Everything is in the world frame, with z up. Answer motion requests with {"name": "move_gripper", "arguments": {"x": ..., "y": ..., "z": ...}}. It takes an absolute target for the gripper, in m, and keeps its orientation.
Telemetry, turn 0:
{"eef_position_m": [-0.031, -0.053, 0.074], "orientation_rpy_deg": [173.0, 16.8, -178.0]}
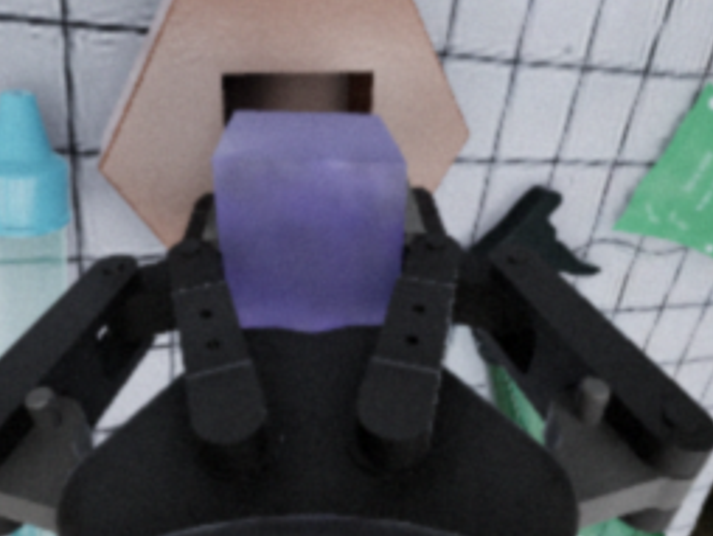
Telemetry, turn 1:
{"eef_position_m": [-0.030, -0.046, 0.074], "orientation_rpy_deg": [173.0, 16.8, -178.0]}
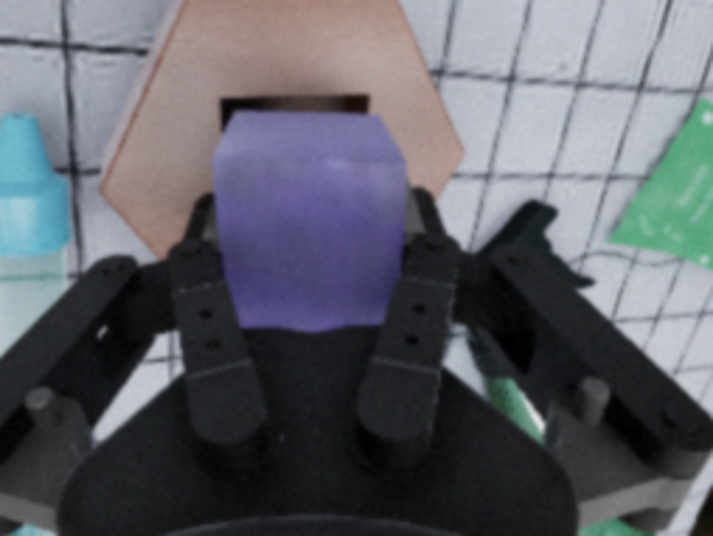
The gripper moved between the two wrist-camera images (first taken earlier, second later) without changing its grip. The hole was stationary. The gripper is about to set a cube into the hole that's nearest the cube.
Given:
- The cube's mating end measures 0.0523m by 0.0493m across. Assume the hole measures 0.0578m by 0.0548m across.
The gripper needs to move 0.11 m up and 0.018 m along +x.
{"name": "move_gripper", "arguments": {"x": -0.012, "y": -0.046, "z": 0.184}}
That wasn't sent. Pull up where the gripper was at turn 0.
[-0.031, -0.053, 0.074]
